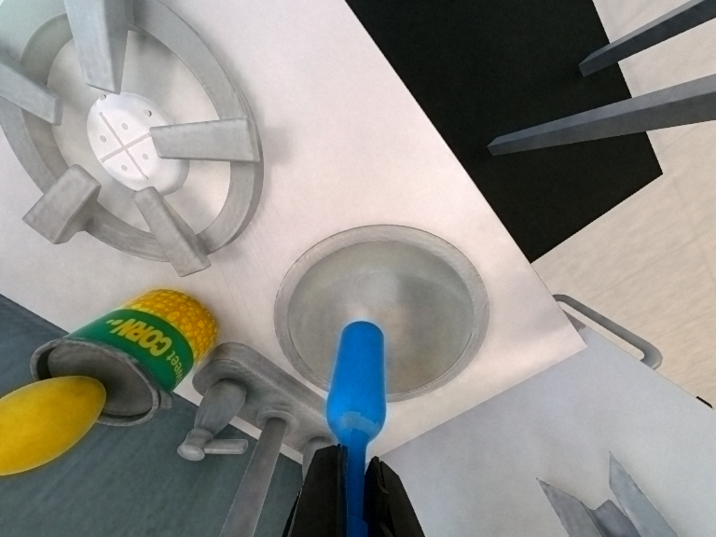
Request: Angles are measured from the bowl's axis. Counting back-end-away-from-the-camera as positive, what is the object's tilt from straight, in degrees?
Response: 3.3 degrees
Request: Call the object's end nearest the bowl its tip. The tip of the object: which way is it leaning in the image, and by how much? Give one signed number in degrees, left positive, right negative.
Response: -4.0°
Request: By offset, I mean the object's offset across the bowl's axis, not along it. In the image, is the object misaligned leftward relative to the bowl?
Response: Yes
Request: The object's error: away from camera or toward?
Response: Toward the camera.
